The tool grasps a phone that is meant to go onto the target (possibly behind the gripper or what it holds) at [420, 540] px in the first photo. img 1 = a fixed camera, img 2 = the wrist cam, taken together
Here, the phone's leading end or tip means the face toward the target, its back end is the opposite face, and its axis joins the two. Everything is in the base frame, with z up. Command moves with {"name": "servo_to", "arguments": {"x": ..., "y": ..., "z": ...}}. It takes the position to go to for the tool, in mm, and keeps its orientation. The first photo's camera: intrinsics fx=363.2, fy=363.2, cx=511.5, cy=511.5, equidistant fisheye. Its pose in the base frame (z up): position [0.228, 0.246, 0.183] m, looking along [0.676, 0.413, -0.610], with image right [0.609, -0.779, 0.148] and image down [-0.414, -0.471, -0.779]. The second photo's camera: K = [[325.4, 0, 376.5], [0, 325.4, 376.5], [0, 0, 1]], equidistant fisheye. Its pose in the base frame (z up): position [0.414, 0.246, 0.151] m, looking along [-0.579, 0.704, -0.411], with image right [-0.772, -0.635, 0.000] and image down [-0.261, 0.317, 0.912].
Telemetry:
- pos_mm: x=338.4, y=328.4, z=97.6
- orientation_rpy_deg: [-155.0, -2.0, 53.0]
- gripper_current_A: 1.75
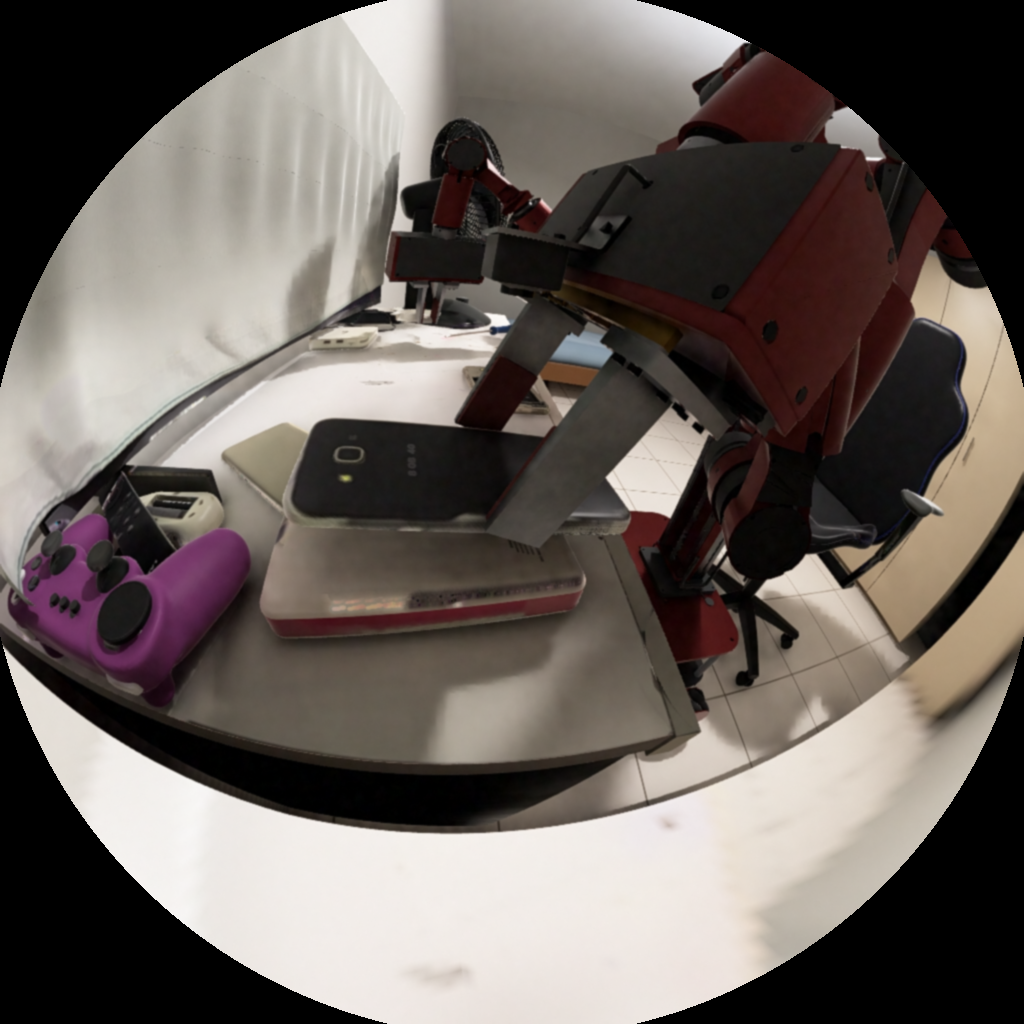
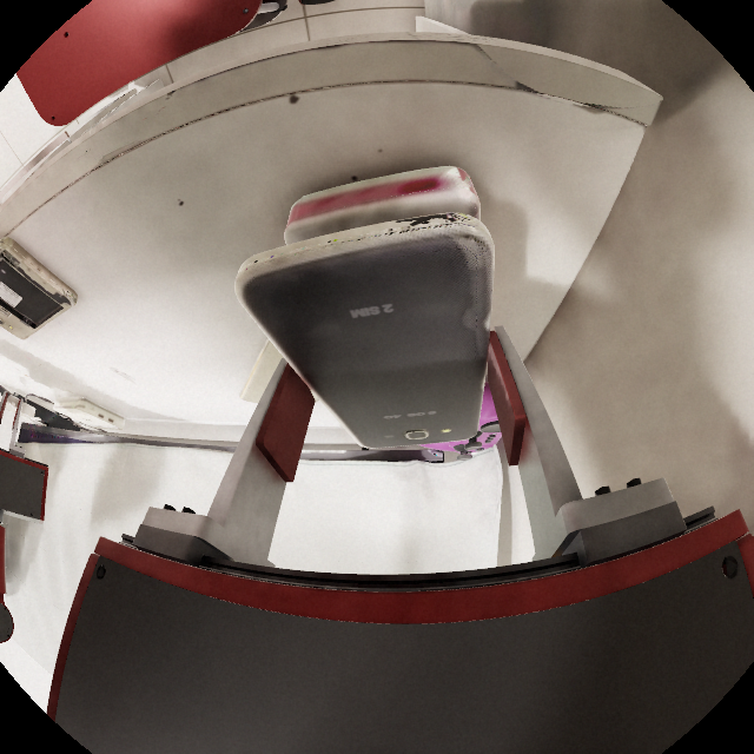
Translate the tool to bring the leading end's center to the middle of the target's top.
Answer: {"name": "servo_to", "arguments": {"x": 320.3, "y": 336.9, "z": 65.6}}

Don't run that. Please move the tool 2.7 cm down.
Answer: {"name": "servo_to", "arguments": {"x": 338.4, "y": 328.4, "z": 70.6}}
